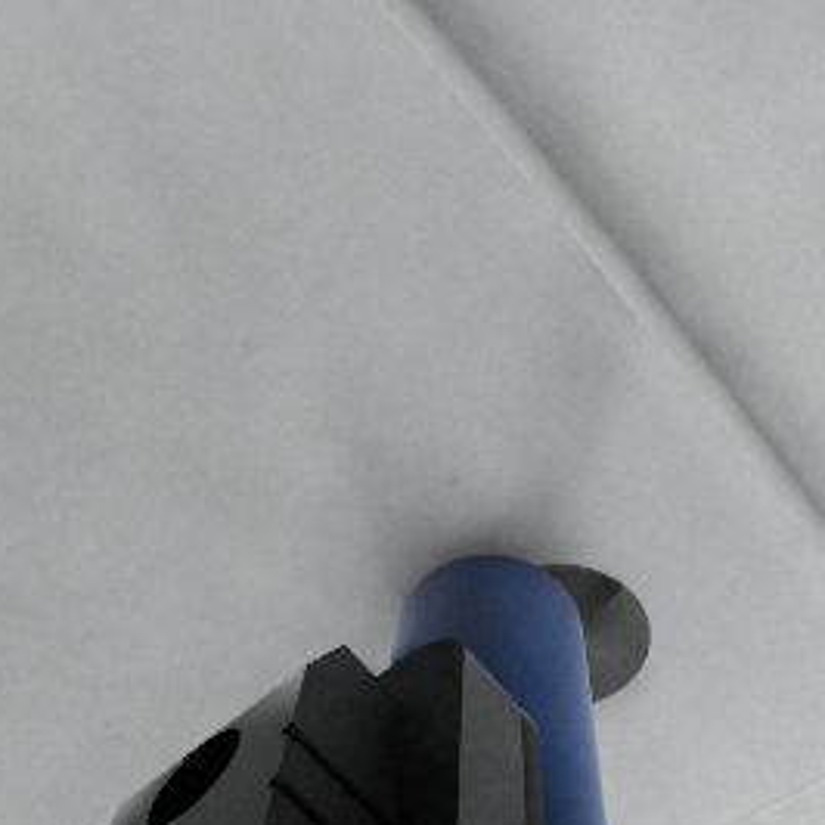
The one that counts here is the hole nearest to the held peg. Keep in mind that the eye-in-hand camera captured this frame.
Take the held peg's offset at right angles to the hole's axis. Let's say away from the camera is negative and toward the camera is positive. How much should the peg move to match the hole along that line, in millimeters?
-4.1 mm
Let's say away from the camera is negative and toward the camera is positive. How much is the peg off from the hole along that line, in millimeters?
+4.1 mm
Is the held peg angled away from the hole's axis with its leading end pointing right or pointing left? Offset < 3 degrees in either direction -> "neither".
neither
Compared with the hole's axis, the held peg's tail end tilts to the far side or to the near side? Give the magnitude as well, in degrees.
Near side, 11 degrees
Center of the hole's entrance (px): [556, 641]
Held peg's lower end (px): [489, 636]
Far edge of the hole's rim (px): [554, 710]
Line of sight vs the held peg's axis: 29 degrees
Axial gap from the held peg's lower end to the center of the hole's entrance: 0.44 cm
